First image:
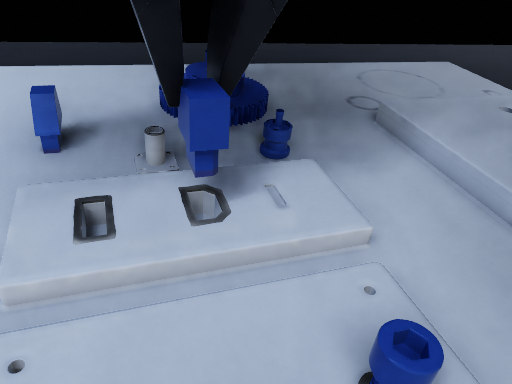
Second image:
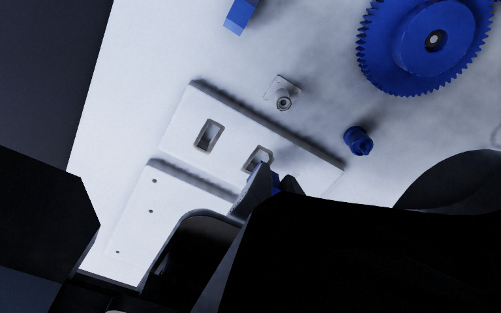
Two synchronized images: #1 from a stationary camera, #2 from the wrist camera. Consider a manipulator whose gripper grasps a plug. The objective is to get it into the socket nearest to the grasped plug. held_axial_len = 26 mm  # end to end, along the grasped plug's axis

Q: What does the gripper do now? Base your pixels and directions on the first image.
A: Tilt the plug's tail end 4 degrees toward the camera, pivoting on its leading end. Move the plug 1 mm right and 1 mm toward the camera. Then guide it straight in.
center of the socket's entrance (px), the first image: (205, 203)
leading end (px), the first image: (202, 165)
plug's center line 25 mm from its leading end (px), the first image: (201, 92)
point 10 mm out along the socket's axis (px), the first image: (206, 179)
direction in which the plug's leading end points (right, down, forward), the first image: [-0.06, 0.86, 0.50]
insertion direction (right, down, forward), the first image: [-0.09, 0.83, 0.55]
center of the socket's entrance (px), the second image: (258, 162)
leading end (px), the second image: (258, 173)
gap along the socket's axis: 15 mm
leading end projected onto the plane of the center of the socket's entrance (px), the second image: (258, 160)
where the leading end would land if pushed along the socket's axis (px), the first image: (201, 200)
